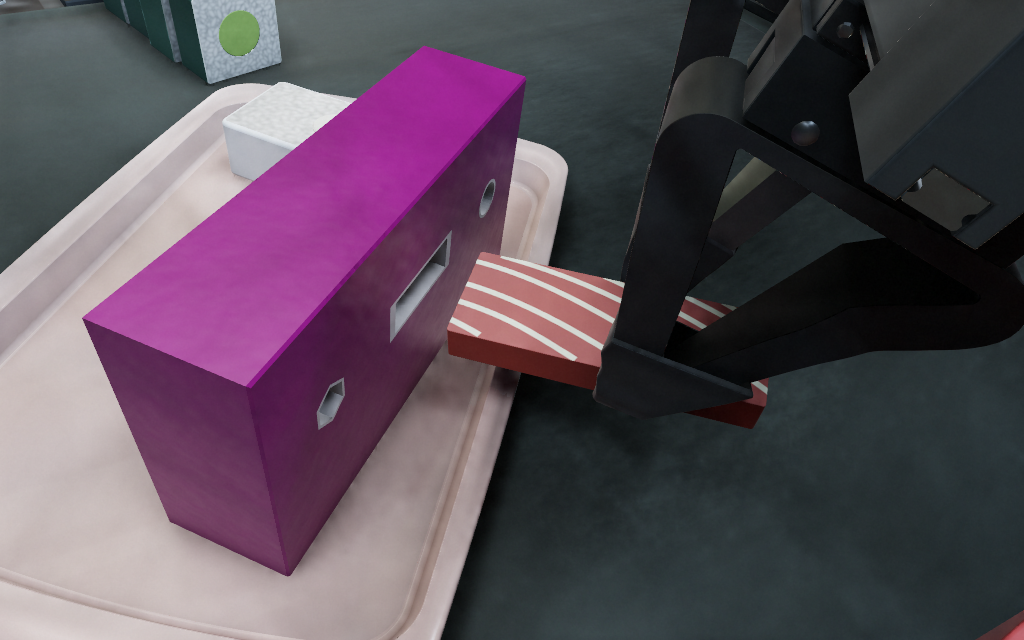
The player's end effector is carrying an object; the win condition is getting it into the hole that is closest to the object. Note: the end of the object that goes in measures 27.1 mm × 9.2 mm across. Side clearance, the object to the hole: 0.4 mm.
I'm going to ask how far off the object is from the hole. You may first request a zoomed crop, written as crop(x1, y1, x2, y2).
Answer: crop(300, 140, 660, 500)
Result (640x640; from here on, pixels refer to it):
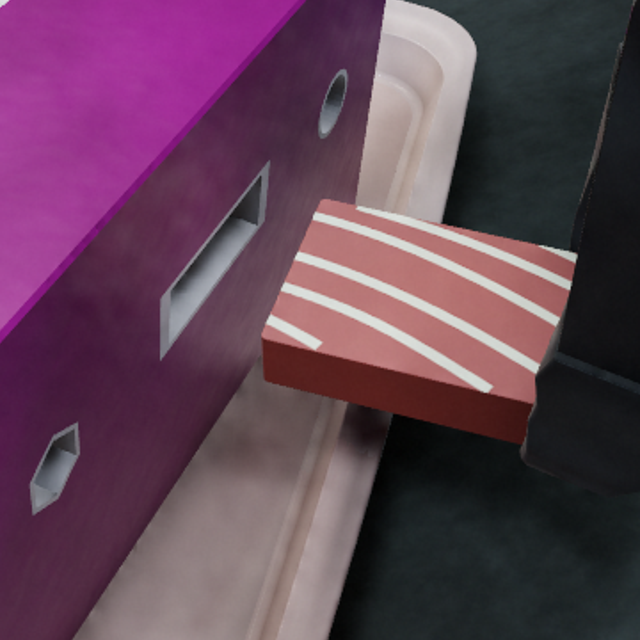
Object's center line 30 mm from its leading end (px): (503, 335)
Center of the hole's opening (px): (217, 255)
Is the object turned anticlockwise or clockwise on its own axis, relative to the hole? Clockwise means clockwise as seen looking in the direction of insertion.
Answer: Anticlockwise
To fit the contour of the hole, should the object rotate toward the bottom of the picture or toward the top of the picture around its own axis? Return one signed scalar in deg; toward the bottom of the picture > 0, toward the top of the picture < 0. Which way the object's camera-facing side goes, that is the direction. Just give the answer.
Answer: -6
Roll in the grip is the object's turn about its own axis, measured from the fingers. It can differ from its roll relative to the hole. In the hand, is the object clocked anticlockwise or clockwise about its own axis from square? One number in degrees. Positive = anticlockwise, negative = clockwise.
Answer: 6
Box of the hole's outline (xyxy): [169, 173, 262, 344]
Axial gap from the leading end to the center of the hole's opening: 11 mm
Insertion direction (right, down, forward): [-0.92, -0.34, 0.17]
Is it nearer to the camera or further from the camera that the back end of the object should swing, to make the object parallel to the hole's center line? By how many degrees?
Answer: Nearer, 1°
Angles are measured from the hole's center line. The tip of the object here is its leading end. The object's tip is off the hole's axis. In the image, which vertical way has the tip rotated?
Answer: Down
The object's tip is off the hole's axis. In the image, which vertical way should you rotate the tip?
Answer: Up
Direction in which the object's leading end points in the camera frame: [-0.96, -0.23, 0.16]
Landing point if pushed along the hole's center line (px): (216, 258)
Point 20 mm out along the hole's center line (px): (349, 304)
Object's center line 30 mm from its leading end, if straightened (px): (495, 362)
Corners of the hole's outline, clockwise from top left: (262, 173), (257, 225), (169, 344), (170, 291)
